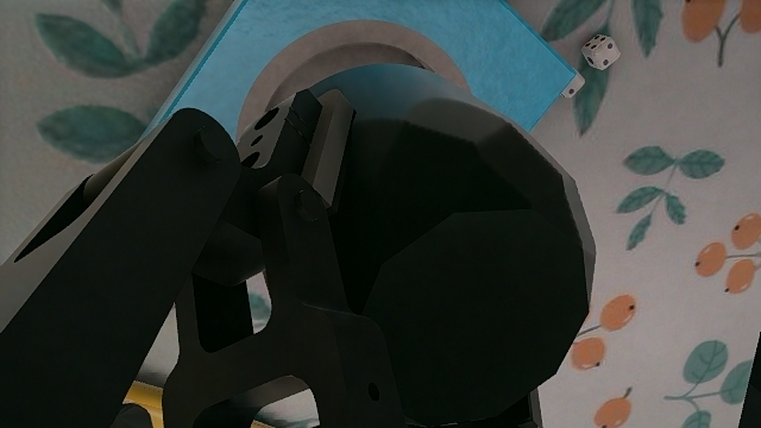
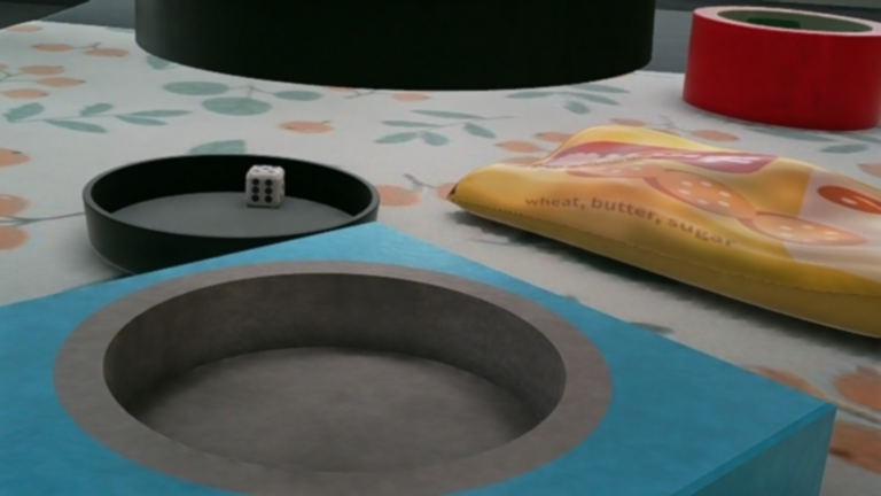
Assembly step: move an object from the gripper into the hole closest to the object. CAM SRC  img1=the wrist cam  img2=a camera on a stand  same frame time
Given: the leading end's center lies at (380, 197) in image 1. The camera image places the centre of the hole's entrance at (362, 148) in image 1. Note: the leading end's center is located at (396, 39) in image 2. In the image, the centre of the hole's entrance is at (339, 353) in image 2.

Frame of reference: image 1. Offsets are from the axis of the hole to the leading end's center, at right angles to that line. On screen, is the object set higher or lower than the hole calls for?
higher
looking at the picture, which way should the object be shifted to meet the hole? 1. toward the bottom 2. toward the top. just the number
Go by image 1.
1
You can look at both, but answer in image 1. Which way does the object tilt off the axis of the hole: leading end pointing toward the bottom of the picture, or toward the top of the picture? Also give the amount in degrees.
down, 0.5°
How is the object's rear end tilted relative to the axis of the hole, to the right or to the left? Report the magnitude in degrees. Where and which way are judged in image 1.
right, 1.5°
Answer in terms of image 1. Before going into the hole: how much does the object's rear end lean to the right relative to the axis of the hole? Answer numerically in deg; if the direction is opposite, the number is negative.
1.5
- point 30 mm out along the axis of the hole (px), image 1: (383, 176)
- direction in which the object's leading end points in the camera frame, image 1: [-0.28, -0.39, 0.88]
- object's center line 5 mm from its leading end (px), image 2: (397, 5)
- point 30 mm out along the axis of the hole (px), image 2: (346, 184)
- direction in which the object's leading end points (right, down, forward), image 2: [-0.04, 0.94, 0.33]
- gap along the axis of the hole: 54.4 mm
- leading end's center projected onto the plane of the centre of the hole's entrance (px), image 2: (378, 365)
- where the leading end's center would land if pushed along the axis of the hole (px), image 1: (343, 142)
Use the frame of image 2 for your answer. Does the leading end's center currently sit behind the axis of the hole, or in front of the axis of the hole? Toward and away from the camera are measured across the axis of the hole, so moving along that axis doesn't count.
in front
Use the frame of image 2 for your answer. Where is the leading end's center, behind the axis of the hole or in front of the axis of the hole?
in front
